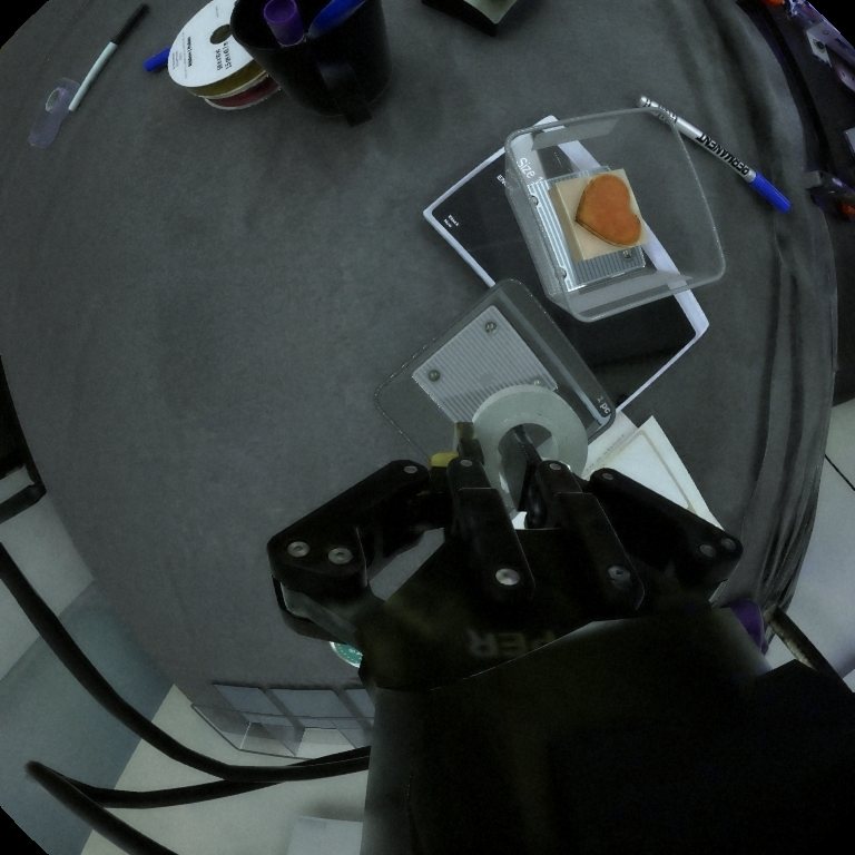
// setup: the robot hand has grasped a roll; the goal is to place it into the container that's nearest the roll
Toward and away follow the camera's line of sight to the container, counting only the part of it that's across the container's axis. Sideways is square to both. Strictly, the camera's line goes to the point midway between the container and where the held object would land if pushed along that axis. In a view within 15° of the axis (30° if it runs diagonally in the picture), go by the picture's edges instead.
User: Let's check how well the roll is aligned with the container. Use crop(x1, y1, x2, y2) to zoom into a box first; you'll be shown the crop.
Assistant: crop(260, 180, 660, 580)
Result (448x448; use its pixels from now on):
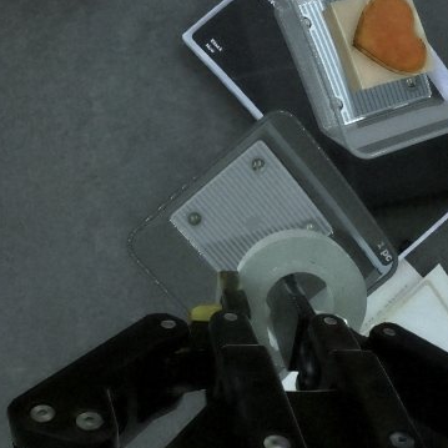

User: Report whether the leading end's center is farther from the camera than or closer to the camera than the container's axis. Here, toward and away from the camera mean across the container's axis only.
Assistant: farther

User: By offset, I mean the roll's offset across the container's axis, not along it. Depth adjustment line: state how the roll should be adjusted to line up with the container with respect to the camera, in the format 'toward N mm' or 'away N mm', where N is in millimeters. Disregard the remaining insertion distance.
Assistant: toward 13.6 mm
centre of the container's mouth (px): (268,254)
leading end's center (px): (295,291)
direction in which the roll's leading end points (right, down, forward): [0.15, -0.27, 0.95]
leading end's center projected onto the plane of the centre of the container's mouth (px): (287,275)
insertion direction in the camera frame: [0.05, -0.31, 0.95]
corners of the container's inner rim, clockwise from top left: (123,244), (282,106), (401,265), (252,380)
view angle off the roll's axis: 18°

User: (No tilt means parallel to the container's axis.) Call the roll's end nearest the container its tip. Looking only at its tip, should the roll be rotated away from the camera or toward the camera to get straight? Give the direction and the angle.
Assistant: Toward the camera, 5°

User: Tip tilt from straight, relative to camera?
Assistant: 5° away from the camera.
